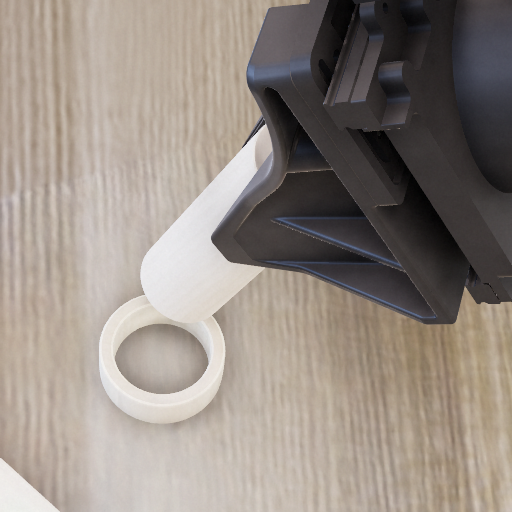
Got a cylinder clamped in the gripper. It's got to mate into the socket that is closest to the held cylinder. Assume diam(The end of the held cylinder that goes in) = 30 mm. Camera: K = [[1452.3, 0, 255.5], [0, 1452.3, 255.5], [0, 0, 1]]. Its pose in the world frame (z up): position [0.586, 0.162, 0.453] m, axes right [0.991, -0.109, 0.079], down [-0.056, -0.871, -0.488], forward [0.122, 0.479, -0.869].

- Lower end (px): (183, 280)
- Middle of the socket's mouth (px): (162, 347)
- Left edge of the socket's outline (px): (111, 344)
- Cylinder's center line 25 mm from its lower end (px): (211, 252)
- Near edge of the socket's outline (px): (159, 394)
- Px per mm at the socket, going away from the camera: 2.7
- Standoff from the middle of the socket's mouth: 13.8 mm
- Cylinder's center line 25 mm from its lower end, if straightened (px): (185, 242)
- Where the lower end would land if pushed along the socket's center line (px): (181, 299)
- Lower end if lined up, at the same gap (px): (163, 329)
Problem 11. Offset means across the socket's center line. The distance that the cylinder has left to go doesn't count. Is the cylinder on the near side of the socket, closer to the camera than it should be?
No
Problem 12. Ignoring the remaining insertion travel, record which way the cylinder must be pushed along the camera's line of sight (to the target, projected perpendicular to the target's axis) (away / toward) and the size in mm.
Toward, 18.5 mm
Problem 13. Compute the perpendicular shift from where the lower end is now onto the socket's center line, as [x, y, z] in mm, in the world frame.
[-7.9, -17.6, 0.0]
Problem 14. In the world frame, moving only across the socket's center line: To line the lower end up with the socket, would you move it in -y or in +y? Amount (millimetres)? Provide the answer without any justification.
-y, 17.6 mm
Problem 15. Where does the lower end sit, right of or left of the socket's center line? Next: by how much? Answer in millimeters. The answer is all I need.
Right, 5.4 mm
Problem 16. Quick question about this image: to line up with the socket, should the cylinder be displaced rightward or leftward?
It should be displaced leftward.
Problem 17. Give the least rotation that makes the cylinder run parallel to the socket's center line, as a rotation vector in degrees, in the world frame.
[-7, -19, 0]
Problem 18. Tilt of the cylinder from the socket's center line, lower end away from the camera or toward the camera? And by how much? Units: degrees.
Away, 5°
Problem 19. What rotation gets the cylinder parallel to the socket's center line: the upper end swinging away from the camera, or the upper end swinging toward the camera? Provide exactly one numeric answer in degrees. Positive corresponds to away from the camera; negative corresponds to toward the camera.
5
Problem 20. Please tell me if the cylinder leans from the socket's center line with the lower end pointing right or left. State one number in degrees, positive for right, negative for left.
-20
